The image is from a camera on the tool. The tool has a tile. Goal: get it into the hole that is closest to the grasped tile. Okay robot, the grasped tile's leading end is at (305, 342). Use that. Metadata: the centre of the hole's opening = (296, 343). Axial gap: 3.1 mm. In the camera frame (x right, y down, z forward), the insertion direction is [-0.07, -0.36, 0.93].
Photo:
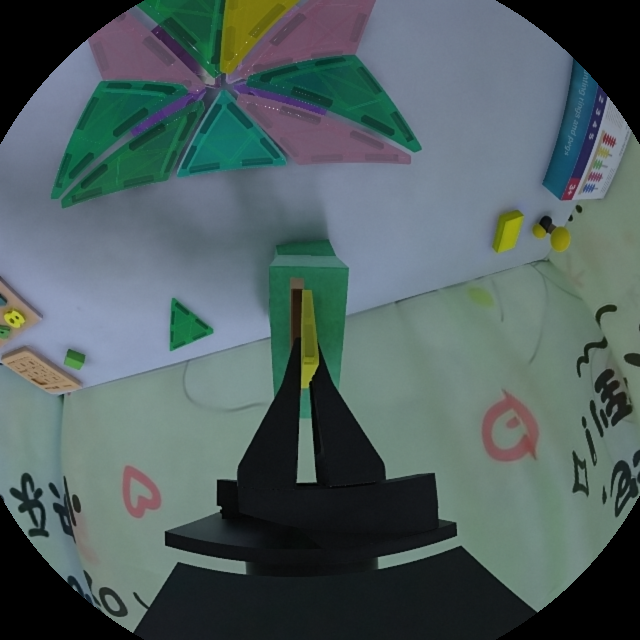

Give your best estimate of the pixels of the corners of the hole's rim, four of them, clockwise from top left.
(291, 288), (302, 288), (301, 388), (291, 388)
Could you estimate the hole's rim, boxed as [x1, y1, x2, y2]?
[291, 288, 302, 388]
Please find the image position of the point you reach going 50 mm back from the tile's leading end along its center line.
(306, 395)
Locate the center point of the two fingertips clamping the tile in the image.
(305, 341)
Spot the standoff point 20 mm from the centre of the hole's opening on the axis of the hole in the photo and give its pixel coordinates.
(296, 358)
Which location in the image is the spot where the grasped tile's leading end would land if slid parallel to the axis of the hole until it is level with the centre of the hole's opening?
(305, 340)
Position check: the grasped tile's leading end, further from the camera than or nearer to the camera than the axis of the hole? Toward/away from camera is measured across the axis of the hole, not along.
nearer
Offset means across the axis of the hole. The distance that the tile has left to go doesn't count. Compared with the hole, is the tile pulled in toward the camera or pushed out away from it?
Pulled in
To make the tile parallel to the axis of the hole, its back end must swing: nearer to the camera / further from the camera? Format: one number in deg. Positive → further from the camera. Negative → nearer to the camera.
-3.6
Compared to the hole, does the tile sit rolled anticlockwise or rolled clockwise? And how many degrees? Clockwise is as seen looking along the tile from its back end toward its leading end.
clockwise, 0.3°
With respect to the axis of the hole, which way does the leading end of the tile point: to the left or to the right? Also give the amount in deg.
right, 0.3°
